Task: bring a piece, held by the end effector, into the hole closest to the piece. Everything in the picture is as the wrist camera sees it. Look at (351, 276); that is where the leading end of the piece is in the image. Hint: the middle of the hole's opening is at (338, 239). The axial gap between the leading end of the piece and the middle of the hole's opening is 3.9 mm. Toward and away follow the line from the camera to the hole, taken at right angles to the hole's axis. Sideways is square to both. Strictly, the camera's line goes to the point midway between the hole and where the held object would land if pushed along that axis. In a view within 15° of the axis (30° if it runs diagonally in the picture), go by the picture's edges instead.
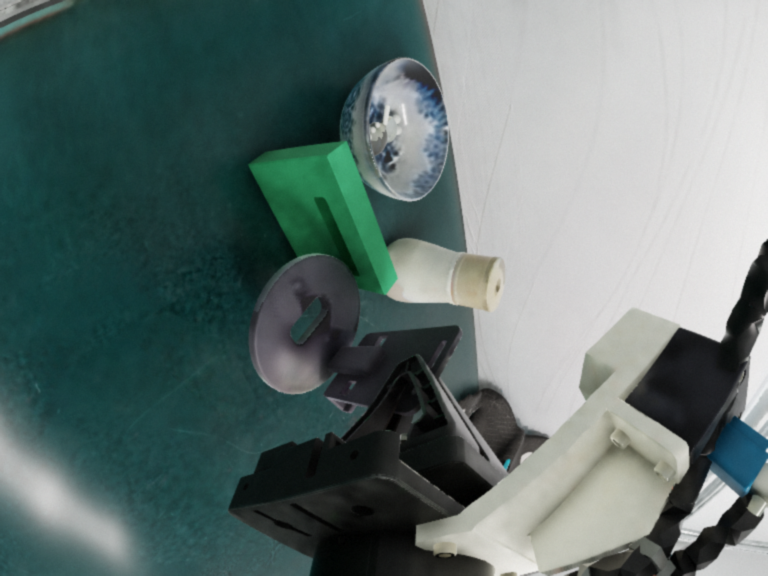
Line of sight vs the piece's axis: 61°

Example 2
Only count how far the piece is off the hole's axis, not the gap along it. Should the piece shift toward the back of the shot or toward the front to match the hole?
Toward the front

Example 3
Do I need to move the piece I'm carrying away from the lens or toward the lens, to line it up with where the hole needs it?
I need to move it toward the lens.
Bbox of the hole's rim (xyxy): [312, 197, 360, 277]
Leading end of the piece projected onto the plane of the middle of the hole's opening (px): (354, 272)
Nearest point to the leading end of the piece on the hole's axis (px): (334, 243)

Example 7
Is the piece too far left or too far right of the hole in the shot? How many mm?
Right, 22.2 mm
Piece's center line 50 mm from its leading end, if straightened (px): (304, 332)
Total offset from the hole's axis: 27.7 mm
